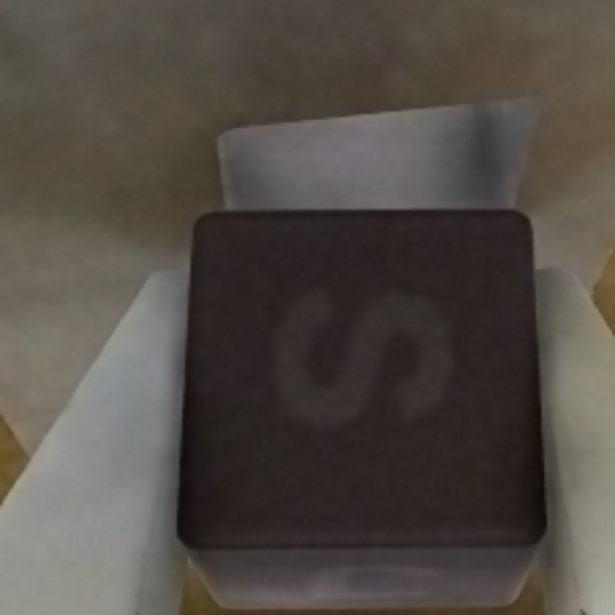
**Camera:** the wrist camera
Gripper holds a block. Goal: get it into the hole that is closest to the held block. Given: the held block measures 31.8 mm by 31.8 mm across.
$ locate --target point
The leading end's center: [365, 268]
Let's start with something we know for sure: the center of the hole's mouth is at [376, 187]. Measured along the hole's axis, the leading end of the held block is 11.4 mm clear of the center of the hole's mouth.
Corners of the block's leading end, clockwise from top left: [191, 201], [532, 201], [507, 323], [226, 324]
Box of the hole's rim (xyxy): [215, 96, 545, 264]
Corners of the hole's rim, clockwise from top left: [215, 130], [545, 96], [505, 233], [232, 264]
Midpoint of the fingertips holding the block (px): [364, 335]
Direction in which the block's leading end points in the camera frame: [-0.01, -0.91, 0.40]
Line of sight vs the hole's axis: 64°
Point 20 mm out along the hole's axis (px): [403, 359]
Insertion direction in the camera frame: [-0.15, -0.91, 0.39]
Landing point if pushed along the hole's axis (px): [350, 170]
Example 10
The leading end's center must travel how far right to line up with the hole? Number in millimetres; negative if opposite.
2
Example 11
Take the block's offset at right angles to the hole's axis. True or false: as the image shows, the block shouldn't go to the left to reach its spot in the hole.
True
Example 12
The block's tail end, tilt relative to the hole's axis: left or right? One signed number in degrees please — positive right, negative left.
-8
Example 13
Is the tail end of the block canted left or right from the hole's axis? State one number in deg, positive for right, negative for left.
-8
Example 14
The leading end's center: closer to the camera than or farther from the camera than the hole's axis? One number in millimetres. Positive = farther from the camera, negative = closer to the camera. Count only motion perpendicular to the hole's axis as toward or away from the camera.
-5
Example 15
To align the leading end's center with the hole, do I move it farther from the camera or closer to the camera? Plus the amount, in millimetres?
Farther, 5 mm
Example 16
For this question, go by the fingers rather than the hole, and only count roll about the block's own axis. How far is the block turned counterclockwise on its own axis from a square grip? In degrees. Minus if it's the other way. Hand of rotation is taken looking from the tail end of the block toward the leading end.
0
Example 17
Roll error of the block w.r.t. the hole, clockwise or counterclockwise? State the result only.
Counterclockwise
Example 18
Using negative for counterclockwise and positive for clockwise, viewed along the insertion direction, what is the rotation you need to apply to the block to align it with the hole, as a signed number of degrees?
+3°
